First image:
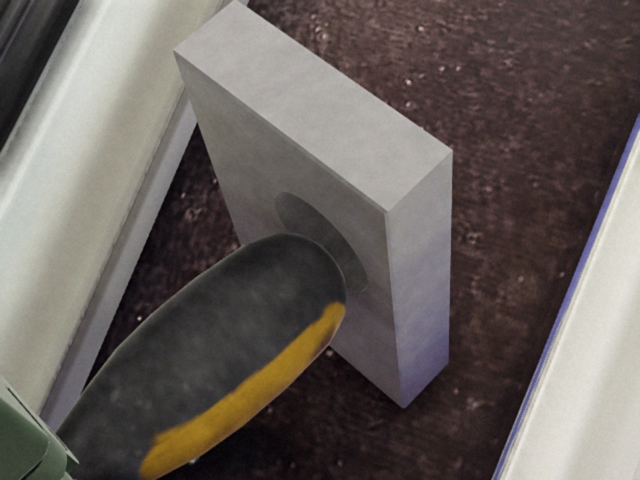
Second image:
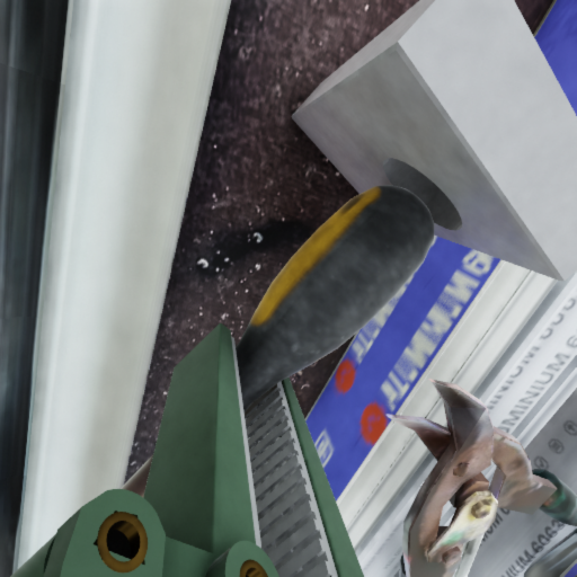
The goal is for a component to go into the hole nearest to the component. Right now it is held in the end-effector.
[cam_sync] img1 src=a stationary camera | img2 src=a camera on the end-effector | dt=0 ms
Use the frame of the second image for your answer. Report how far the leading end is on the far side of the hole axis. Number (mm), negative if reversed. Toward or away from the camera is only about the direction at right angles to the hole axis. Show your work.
The second image: leading end at (414, 200), hole at (420, 195)
The first image: leading end at (327, 260), hole at (320, 242)
Let g be the gap along the axis, d the offset away from the second image's camera, and s the offset to the right in the second image
s ≈ 0.0 mm
In the second image it looks 2.2 mm out along the axis: 0.96 g + 0.28 d = 2.2
In the first image it looks 4.2 mm across the axis (down is positive): 0.77 d + 0.64 s = 4.2
Solving: g = 0.7 mm, d = 5.5 mm
So: 5.5
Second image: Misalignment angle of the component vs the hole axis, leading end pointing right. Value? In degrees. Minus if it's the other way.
-1
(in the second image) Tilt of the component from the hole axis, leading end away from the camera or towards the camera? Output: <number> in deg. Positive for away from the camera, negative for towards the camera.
5
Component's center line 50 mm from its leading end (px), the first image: (163, 399)
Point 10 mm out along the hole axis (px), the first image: (290, 271)
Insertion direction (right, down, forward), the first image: [0.70, -0.66, 0.29]
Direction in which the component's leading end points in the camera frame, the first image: [0.72, -0.60, 0.36]
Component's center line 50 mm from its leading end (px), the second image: (306, 313)
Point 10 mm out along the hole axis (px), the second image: (396, 219)
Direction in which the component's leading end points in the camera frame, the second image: [0.69, -0.72, -0.05]
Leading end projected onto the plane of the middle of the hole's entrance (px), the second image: (416, 198)
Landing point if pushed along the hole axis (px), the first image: (329, 258)
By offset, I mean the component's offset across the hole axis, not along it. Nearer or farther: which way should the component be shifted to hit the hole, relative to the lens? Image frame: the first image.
Nearer
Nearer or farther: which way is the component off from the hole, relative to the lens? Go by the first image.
Farther
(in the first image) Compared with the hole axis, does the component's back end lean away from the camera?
No
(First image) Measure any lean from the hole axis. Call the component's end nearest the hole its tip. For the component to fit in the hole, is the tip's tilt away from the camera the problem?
Yes
